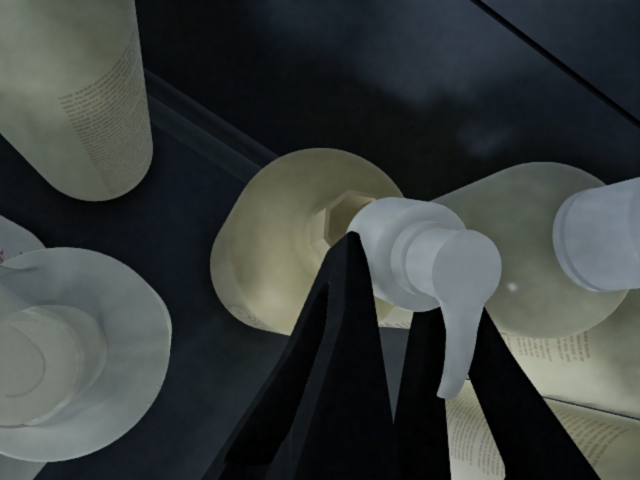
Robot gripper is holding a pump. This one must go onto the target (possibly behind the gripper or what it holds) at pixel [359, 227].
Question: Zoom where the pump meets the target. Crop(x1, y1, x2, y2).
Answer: crop(290, 140, 500, 350)
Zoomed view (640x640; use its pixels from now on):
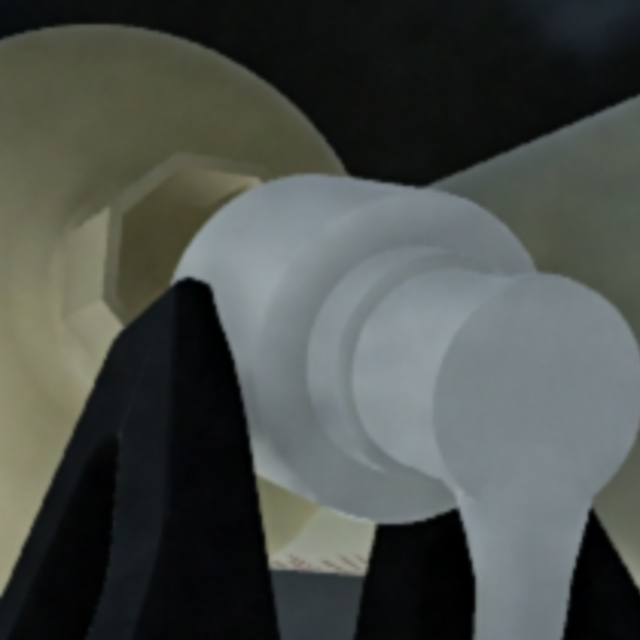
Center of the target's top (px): (212, 267)
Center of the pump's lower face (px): (306, 327)
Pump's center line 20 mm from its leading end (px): (408, 359)
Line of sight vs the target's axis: 22°
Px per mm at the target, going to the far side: 9.3
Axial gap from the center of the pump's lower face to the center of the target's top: 6.6 mm
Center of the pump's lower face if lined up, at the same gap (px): (236, 256)
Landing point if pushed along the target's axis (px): (280, 335)
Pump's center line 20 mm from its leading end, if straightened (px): (401, 299)
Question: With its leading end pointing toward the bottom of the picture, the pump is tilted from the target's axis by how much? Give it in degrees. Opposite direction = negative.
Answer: -14
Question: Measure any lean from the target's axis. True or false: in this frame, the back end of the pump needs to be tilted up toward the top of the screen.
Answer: True
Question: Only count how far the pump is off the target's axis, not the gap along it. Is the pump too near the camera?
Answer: No
